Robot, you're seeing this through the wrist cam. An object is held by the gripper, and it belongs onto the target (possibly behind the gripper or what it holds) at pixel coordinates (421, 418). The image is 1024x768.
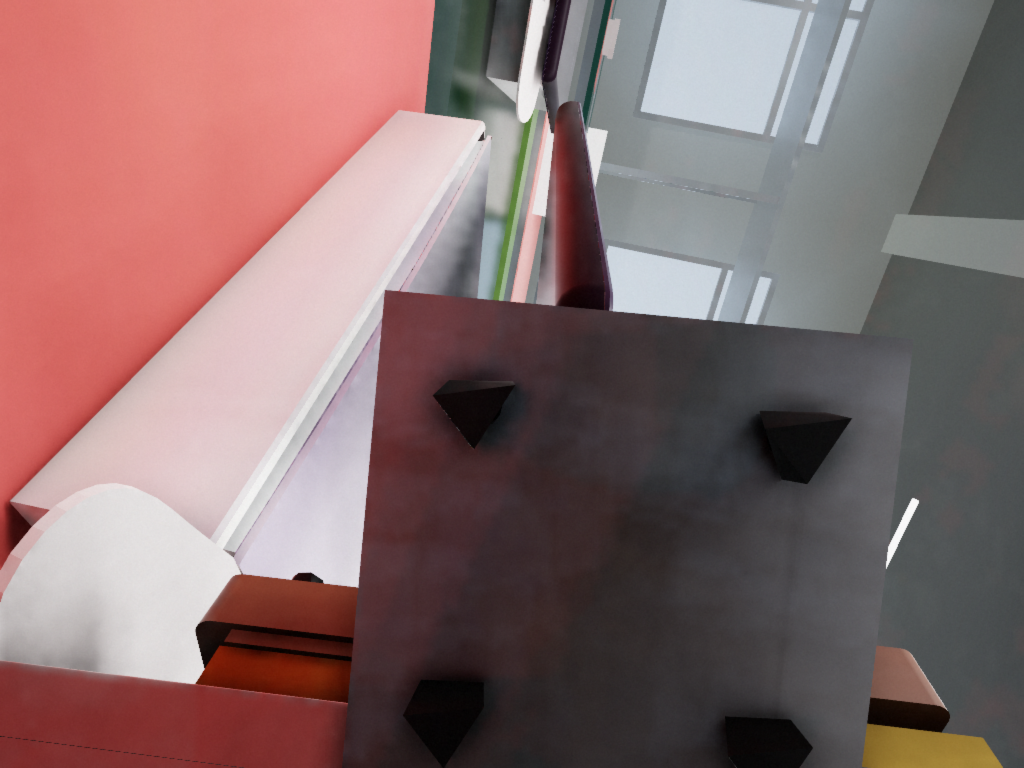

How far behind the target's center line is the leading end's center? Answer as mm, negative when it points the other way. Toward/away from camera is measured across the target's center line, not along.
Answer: -4
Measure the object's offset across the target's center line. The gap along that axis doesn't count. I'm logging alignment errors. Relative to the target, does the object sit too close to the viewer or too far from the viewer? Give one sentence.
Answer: It sits too close to the viewer.
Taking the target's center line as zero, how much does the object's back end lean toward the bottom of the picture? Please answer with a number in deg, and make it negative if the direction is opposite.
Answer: -7
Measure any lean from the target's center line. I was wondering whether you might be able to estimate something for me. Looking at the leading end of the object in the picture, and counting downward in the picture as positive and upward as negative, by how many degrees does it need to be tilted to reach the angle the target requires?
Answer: -7°
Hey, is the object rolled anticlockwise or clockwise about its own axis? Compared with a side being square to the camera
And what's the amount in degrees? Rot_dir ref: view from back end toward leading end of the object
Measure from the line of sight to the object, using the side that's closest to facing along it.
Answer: anticlockwise, 32 deg
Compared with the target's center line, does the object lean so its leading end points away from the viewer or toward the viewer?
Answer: toward
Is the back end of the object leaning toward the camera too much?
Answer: No
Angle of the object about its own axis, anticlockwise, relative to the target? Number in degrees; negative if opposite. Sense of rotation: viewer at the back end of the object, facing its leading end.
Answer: -8
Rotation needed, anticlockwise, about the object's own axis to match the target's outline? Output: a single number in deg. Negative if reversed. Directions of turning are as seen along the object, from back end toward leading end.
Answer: 8
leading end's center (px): (536, 343)
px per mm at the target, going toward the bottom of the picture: 3.1
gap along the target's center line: 31 mm
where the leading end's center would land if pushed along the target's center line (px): (440, 322)
